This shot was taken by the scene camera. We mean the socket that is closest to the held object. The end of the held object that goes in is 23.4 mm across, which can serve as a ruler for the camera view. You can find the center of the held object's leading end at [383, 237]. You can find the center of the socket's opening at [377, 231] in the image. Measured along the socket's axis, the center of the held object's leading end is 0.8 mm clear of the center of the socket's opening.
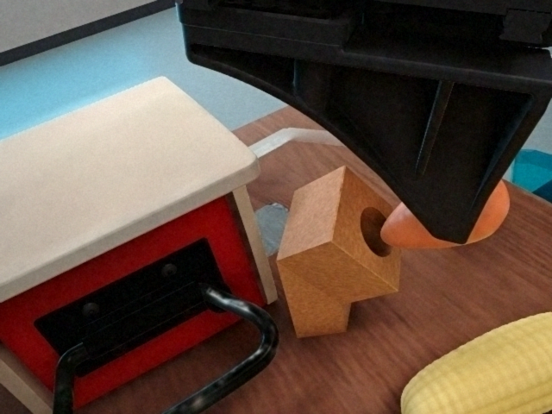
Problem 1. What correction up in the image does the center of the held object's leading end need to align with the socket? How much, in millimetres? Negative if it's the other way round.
3.5
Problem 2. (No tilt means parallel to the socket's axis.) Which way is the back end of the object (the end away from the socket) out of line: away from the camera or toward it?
Toward it
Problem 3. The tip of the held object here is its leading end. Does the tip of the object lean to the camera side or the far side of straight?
It leans to the far side, by 2°.
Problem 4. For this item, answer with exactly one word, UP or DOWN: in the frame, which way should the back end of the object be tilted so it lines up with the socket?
DOWN
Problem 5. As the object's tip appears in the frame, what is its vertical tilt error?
Tip tilted down
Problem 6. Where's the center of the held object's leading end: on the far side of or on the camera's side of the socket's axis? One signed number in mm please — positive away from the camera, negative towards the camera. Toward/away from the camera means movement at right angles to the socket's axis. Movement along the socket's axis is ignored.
1.8
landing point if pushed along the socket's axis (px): [381, 237]
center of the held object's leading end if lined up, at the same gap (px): [378, 231]
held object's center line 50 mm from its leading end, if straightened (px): [488, 201]
